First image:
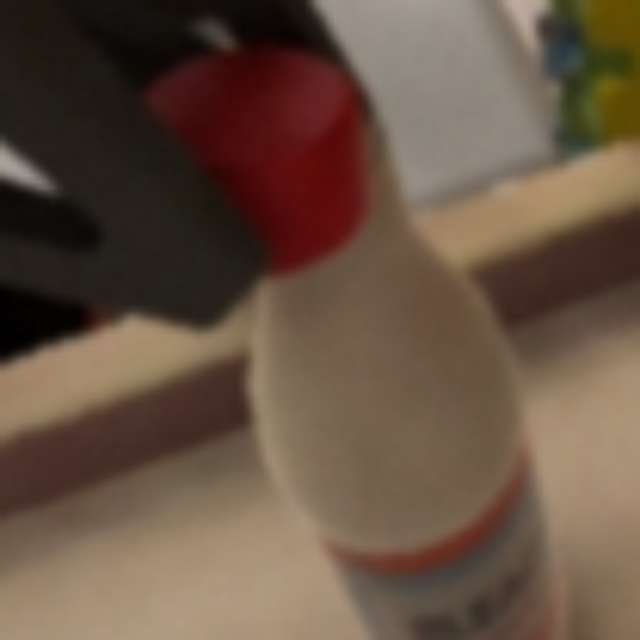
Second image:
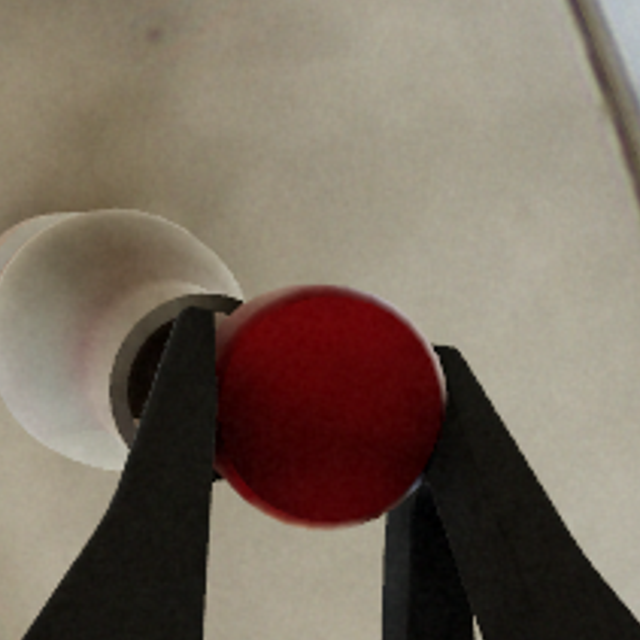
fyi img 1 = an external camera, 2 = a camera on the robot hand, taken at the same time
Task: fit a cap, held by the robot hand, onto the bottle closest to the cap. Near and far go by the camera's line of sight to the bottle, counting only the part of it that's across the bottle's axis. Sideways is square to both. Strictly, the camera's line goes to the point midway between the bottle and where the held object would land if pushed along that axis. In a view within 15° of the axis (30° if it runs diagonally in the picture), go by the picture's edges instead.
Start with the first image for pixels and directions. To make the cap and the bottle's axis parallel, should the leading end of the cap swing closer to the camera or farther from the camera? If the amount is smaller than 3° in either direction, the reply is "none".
farther
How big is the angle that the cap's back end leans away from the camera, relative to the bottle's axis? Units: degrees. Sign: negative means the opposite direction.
+6
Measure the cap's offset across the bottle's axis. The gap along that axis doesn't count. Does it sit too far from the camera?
No.
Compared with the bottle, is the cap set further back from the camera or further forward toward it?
Further forward
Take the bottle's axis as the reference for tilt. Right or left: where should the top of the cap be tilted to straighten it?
left
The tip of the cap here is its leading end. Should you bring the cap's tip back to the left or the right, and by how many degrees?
The right, 8°
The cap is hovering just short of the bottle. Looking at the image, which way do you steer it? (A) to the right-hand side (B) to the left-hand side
A
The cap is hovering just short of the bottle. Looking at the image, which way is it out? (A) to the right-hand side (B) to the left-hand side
B
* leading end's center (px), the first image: [263, 204]
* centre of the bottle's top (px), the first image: [301, 154]
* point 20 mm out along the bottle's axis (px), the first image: [257, 32]
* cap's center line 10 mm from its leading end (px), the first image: [249, 134]
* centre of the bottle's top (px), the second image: [204, 389]
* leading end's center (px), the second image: [305, 398]
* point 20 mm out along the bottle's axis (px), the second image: [257, 419]
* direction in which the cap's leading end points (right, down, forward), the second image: [-0.17, 0.01, 0.99]
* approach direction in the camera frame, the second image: [-0.32, -0.06, 0.94]
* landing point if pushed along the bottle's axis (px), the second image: [296, 394]
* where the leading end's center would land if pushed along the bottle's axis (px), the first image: [270, 221]
